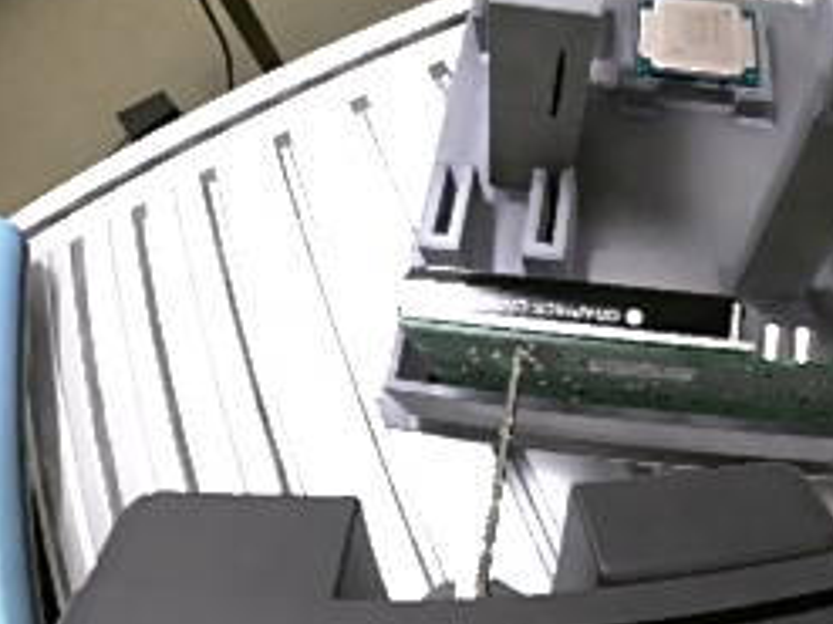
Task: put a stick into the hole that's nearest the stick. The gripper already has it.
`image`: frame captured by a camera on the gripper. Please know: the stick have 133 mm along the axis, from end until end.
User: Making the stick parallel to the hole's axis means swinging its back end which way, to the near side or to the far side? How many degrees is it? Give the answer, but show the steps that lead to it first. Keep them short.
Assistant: If it were straight, the stick would be seen about 75° from end-on
It's seen about 70° from end-on
Its back end leans 75 - 70 = 5° to the near side, so its leading end points to the far side
Answer: far side, 5°

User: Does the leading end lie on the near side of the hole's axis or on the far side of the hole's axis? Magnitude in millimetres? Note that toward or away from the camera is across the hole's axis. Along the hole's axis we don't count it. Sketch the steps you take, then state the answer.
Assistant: Leading end at (516, 369), hole at (556, 86)
Gap along the axis ≈ 86.2 mm
Pushed straight in, it lands at (555, 101)
Its miss has a component of 15.6 px to the far side
Scale that way ≈ 1.98 px/mm
Offset = 15.6 / 1.98 = 7.9 mm
Answer: far side, 7.9 mm

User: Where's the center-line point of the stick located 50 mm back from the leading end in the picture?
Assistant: (485, 561)

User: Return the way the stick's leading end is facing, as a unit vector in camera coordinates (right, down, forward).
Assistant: [0.17, -0.87, 0.46]

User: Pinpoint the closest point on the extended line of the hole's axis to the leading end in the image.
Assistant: (516, 360)
